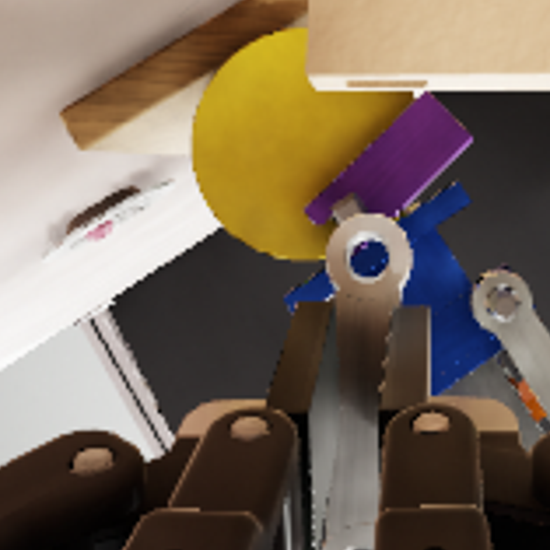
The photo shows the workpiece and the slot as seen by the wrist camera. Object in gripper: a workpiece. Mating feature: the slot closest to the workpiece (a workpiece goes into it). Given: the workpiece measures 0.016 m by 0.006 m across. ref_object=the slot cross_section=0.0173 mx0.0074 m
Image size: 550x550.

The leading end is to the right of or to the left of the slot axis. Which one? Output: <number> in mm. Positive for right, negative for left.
-2.8
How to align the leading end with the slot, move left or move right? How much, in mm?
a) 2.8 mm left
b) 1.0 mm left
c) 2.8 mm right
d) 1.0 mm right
c
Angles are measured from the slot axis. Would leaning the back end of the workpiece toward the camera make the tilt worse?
Yes
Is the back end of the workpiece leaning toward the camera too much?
Yes
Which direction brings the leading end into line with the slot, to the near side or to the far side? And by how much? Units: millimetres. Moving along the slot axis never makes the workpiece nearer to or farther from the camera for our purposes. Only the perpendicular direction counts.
Hard to tell from this view: probably between 0.0 mm and 15.0 mm to the far side. A closer look or another angle would help.
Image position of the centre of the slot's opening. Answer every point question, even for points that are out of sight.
[386, 83]
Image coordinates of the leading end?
[370, 215]
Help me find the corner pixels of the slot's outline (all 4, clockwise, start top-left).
[342, 80], [428, 79], [428, 87], [345, 87]
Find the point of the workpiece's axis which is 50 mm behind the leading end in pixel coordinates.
[363, 509]
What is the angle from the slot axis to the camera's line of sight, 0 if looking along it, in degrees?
77.9 deg
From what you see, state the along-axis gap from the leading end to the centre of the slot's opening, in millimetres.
26.7 mm
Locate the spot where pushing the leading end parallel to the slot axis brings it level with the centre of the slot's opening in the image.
[372, 79]
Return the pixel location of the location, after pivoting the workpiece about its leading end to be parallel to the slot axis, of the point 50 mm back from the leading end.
[365, 505]
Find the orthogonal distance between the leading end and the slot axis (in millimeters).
5.0 mm
